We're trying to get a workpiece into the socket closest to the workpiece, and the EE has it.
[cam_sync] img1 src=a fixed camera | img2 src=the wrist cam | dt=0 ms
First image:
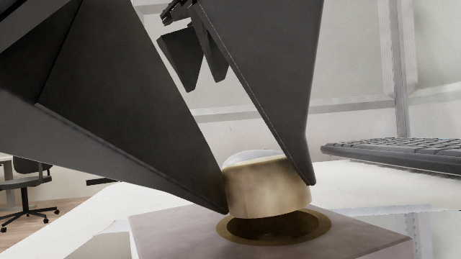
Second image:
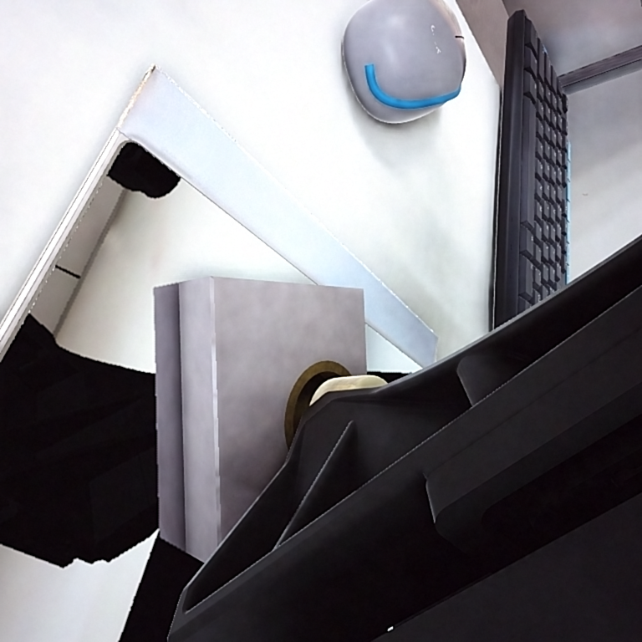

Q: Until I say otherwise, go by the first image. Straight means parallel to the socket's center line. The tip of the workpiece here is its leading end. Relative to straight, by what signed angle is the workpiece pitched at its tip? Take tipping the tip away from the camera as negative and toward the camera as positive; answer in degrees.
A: +3°

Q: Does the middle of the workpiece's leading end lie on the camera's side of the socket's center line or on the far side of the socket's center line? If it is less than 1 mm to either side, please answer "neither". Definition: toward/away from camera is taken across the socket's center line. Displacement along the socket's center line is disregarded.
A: neither

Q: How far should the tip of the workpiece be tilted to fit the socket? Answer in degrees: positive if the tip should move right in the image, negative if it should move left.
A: -6°

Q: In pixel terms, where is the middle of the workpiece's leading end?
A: (270, 206)

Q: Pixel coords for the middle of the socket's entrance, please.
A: (272, 222)

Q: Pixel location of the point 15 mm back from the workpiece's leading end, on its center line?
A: (262, 164)

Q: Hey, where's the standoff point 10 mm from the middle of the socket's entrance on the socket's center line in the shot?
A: (269, 195)

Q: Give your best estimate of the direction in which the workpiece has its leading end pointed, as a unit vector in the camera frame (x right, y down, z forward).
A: [0.18, 0.98, -0.06]

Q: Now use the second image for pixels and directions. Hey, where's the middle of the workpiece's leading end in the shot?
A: (339, 421)

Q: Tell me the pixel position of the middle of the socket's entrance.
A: (326, 418)

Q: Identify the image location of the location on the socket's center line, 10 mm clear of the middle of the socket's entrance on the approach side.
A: (348, 421)

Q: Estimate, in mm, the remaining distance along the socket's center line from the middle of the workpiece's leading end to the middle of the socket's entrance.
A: 6.2 mm

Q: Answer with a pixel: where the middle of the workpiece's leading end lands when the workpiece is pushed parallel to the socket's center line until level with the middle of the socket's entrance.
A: (325, 419)

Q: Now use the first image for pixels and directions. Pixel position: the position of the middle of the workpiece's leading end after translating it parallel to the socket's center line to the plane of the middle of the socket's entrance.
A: (271, 223)
